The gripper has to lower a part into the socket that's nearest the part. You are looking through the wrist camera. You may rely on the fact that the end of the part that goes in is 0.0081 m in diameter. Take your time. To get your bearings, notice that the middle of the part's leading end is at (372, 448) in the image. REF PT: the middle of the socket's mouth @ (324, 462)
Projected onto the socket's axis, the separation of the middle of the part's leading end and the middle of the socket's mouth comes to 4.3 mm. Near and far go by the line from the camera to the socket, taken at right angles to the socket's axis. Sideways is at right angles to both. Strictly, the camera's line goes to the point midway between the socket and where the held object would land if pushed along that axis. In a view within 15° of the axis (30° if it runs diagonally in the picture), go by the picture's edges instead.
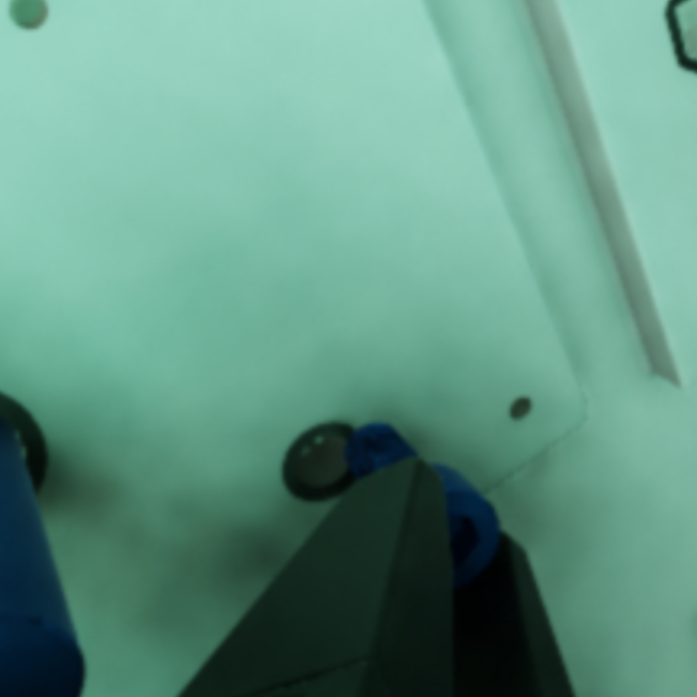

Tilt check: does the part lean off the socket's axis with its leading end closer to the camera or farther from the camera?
farther
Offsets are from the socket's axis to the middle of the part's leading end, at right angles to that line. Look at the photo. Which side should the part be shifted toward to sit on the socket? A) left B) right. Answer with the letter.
A
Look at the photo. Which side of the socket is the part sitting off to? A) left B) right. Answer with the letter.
B
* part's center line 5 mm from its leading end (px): (383, 462)
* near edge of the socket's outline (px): (308, 443)
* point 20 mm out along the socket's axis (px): (386, 541)
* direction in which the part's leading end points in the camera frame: [-0.26, -0.32, 0.91]
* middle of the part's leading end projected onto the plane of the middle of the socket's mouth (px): (359, 433)
